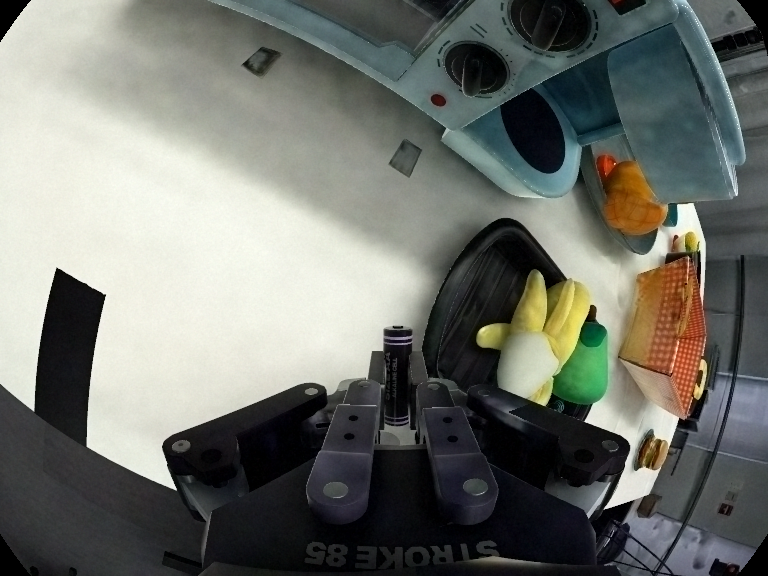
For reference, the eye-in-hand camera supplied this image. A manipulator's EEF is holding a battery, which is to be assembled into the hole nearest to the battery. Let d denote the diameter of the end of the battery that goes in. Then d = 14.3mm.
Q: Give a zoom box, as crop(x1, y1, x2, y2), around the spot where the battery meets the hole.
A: crop(320, 330, 470, 480)
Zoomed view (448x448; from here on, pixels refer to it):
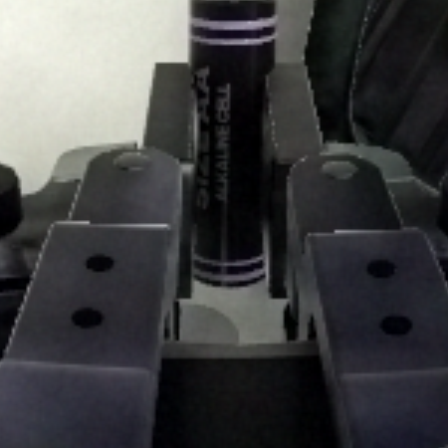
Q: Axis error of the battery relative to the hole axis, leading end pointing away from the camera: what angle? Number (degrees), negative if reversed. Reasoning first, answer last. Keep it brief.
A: If it were straight, the battery would be seen about 56° from end-on
It's seen about 64° from end-on
Its tail end leans 64 - 56 = 8° away from the camera, so its leading end points towards the camera
So: -8
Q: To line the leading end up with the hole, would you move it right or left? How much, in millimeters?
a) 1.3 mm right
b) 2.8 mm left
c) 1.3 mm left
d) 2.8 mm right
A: b
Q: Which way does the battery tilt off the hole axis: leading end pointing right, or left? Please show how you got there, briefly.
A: Leading end at (228, 271)
30 mm back along its center line: (230, 108)
If it were straight, that would be at (267, 122)
The difference has a component of 39.6 px left
At about 6.16 px/mm, that's 39.6 / 6.16 = 6.4 mm
Its tail end leans asin(6.4 / 30) = 12° that way, so its leading end points right
So: Right
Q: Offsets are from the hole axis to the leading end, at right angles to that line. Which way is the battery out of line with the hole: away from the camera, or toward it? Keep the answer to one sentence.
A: It is out of line away from the camera.
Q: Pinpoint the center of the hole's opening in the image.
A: (196, 329)
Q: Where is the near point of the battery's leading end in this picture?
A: (222, 289)
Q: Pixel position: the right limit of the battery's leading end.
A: (269, 273)
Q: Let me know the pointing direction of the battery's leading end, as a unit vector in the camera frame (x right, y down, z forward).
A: [0.00, 1.00, 0.03]
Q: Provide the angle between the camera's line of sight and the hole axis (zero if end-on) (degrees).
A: 52°
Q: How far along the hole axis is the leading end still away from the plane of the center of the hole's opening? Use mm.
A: 10.3 mm
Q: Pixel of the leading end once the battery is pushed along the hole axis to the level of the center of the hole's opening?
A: (216, 316)
